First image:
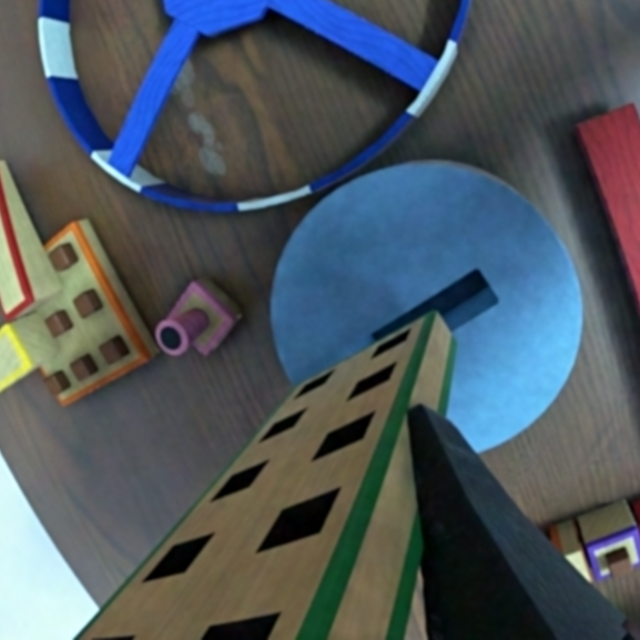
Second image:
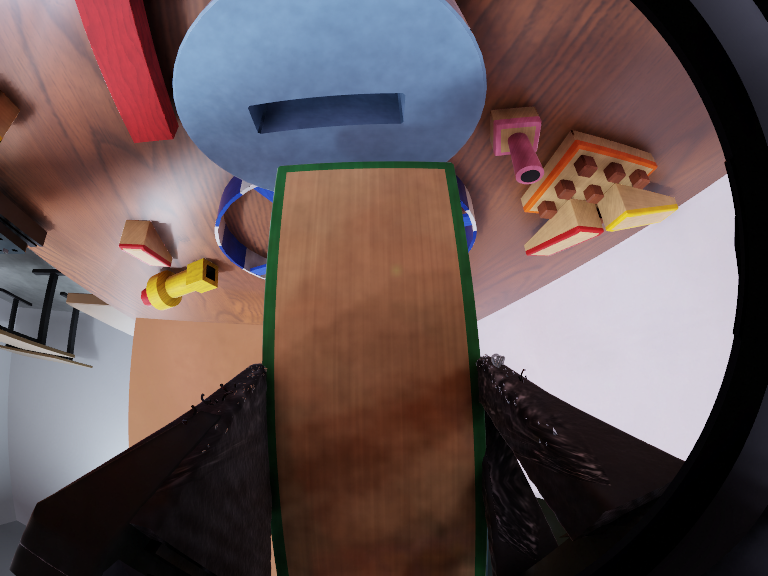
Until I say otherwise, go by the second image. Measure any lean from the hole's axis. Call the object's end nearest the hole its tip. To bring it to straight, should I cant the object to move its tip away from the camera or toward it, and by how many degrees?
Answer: Tip away from the camera, 2°
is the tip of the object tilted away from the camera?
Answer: no
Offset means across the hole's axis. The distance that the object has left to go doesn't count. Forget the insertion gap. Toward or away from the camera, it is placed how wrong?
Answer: Too far away from the camera
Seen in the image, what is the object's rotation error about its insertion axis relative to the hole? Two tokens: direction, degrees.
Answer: clockwise 2
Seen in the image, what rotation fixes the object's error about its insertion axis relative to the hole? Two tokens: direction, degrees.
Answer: anticlockwise 2
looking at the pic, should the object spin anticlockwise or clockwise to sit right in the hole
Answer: anticlockwise
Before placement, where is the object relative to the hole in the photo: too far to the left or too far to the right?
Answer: It's too far to the right.
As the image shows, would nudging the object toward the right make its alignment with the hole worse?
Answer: Yes
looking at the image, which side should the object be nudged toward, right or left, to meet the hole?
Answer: left
